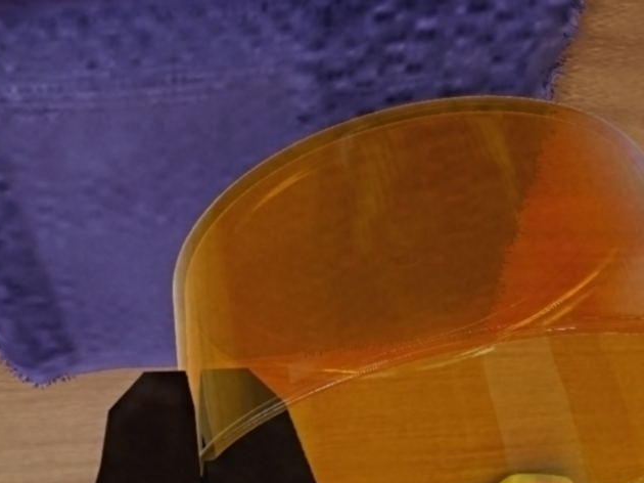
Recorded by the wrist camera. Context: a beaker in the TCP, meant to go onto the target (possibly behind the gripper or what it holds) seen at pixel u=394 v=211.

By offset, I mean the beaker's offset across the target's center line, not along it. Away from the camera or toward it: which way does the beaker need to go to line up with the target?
toward
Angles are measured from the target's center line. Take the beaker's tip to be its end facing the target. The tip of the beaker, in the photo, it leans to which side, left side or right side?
right
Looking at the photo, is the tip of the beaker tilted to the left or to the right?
To the right.
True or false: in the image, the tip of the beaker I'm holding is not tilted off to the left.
True
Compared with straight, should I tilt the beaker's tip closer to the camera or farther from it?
Farther from the camera.
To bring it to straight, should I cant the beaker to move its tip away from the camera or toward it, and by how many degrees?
Tip away from the camera, 4°
